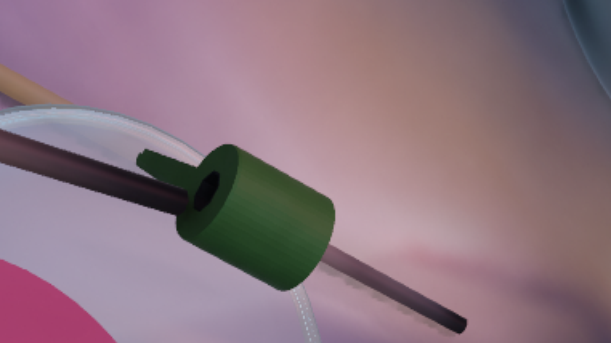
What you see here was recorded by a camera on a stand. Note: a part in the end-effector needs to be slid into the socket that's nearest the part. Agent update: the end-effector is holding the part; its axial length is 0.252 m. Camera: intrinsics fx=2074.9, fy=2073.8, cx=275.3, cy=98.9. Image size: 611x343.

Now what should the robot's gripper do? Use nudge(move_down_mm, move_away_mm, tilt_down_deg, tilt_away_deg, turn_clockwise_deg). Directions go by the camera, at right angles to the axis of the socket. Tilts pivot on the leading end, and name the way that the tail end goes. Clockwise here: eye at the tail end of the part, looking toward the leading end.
nudge(-3.6, -3.1, -9, 12, 0)
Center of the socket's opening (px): [206, 190]
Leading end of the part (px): [179, 202]
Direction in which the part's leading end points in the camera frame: [0.76, 0.28, 0.58]
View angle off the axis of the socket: 66.3 degrees
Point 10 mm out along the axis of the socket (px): [155, 163]
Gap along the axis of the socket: 1.8 mm
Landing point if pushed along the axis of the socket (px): [189, 207]
